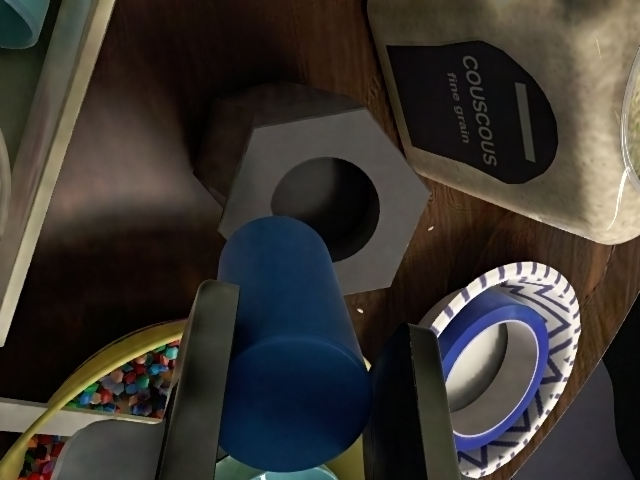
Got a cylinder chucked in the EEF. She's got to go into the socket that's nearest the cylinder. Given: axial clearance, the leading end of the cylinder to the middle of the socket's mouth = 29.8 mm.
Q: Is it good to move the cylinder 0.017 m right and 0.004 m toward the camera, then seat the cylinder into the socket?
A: No. Swing the cylinder's tail end 3 degrees toward the camera, pivoting on its leading end. Then make that move, and slide it straight in.

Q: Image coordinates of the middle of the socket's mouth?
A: [325, 211]

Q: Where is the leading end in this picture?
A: [275, 267]

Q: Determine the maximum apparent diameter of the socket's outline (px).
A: 110 px

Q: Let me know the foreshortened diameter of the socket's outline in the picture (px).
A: 105 px

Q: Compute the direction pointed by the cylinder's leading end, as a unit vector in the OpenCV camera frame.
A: [-0.11, -0.37, 0.92]

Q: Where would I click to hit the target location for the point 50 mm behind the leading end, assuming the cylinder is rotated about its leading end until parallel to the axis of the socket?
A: [278, 362]

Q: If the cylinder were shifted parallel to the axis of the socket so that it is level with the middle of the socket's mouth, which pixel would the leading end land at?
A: [274, 233]
